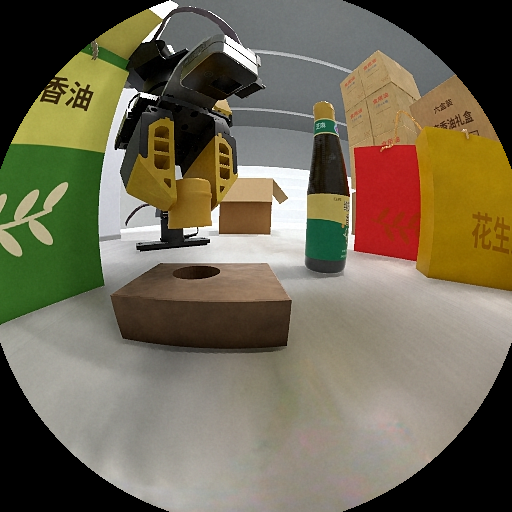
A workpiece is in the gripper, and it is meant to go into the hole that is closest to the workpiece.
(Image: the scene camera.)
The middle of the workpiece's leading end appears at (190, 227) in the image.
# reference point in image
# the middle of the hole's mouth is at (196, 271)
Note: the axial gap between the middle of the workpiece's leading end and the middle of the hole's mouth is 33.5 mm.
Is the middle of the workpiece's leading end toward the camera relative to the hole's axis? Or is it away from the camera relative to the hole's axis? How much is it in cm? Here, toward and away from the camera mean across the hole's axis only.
Hard to tell from this view: probably between 0.10 cm toward and 1.10 cm away. A closer look or another angle would help.
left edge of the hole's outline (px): (172, 273)
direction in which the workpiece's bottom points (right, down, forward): [0.01, 0.98, 0.20]
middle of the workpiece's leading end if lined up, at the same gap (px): (194, 227)
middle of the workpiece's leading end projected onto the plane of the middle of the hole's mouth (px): (192, 270)
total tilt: 2°
